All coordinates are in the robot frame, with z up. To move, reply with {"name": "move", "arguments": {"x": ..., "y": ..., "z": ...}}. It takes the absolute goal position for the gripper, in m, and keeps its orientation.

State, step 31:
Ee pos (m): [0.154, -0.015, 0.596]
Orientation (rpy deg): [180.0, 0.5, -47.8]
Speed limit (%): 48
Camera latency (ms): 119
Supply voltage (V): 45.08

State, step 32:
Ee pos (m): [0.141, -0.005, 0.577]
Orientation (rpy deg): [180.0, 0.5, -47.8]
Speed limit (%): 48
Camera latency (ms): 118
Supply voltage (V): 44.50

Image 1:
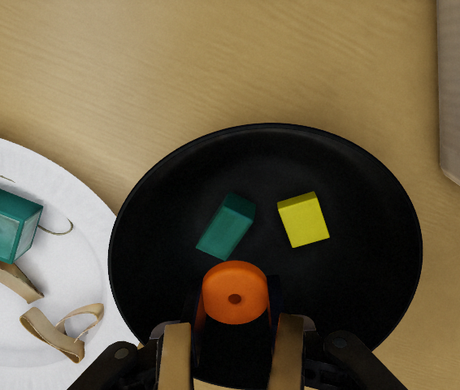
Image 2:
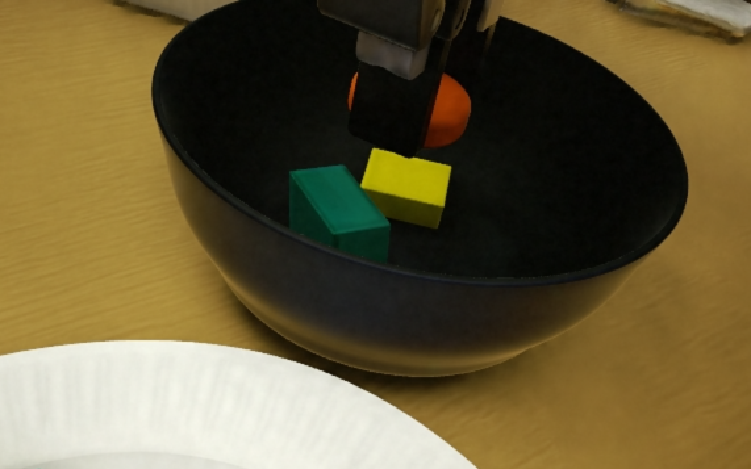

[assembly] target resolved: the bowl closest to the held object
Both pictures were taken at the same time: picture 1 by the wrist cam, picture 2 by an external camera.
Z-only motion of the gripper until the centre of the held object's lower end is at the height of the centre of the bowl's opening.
{"name": "move", "arguments": {"x": 0.141, "y": -0.005, "z": 0.574}}
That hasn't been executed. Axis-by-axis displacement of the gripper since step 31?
[-0.013, 0.010, -0.019]
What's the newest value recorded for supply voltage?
44.50 V
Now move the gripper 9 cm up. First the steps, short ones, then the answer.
Now at [0.141, -0.005, 0.577]
Move by [0.000, 0.000, 0.090]
x: 0.141 + 0.000 = 0.141
y: -0.005 + 0.000 = -0.005
z: 0.577 + 0.090 = 0.667
So: {"name": "move", "arguments": {"x": 0.141, "y": -0.005, "z": 0.667}}
